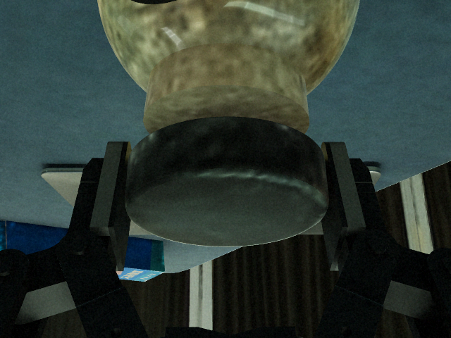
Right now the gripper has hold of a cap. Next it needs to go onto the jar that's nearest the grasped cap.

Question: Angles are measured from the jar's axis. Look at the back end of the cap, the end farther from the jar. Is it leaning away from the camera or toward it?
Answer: Toward it
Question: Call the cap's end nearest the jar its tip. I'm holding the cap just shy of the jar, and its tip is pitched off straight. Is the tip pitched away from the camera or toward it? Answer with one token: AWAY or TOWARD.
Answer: AWAY
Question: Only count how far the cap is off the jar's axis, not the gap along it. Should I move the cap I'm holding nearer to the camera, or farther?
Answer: I should move it nearer.
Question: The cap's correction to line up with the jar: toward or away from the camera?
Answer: Toward
